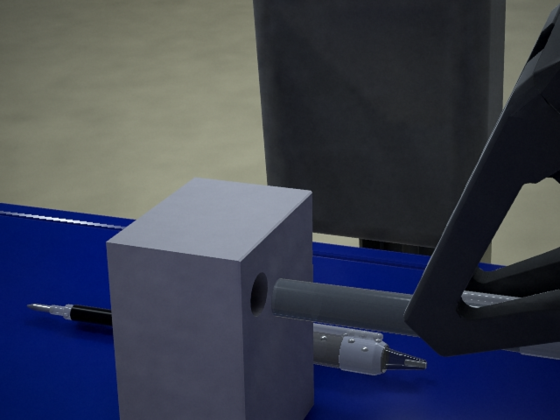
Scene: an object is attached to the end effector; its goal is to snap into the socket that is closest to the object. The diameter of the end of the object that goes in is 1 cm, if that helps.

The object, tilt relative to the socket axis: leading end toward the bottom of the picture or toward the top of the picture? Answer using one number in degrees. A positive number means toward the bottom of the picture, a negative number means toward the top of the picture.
1

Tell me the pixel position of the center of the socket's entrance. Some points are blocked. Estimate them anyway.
[259, 294]

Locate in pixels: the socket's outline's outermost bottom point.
[255, 316]

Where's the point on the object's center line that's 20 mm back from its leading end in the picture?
[351, 307]

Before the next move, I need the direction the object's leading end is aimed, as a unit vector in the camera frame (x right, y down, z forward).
[-0.94, -0.10, 0.34]

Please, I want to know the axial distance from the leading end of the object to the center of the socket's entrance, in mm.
4.6 mm

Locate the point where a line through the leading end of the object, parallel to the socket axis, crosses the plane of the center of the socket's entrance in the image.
[261, 294]

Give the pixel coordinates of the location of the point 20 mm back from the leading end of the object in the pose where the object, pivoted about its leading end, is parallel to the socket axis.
[351, 308]
